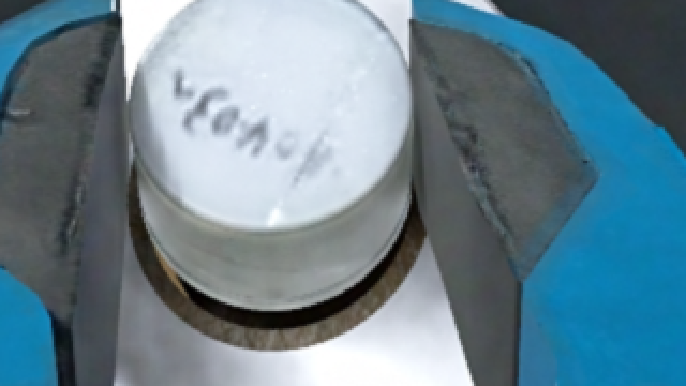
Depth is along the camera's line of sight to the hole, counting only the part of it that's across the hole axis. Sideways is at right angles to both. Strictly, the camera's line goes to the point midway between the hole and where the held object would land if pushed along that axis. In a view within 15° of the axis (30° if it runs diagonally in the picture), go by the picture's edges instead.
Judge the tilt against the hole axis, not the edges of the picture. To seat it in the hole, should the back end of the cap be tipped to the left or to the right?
left
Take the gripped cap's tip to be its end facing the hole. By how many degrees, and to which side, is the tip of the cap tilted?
9.5° to the left
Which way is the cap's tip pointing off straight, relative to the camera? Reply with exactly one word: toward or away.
toward
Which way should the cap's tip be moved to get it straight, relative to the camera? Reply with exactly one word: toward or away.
away
